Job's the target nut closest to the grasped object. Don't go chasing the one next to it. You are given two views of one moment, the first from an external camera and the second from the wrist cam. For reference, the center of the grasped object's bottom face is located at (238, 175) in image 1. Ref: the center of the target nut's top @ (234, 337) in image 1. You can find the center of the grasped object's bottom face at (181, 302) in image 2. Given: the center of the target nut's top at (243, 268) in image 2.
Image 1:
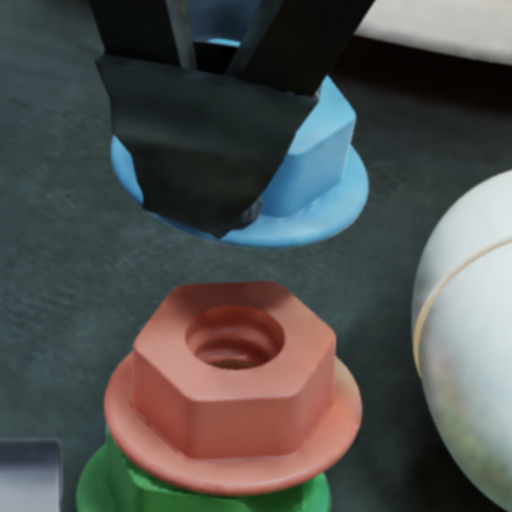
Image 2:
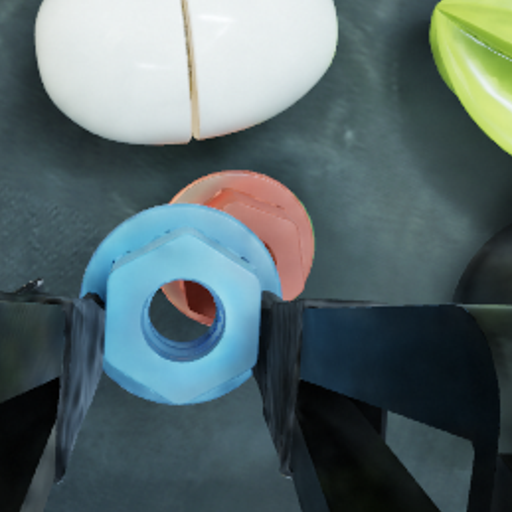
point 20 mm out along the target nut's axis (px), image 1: (237, 218)
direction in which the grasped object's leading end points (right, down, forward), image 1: [-0.18, 0.82, 0.55]
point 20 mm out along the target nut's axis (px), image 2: (262, 304)
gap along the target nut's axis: 0.0166 m
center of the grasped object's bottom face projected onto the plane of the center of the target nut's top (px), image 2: (174, 272)
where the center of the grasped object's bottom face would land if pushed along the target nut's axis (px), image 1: (235, 272)
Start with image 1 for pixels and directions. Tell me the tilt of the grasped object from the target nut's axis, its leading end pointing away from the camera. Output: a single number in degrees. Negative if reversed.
-3
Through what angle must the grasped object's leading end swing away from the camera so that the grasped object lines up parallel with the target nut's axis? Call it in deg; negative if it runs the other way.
3
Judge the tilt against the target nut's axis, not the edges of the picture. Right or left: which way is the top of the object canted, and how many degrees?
Right, 9 degrees
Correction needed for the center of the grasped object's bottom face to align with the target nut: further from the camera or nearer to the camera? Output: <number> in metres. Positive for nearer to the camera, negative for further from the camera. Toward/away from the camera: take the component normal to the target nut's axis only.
0.0135
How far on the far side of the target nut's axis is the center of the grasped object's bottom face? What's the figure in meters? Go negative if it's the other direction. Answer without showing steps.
0.0135
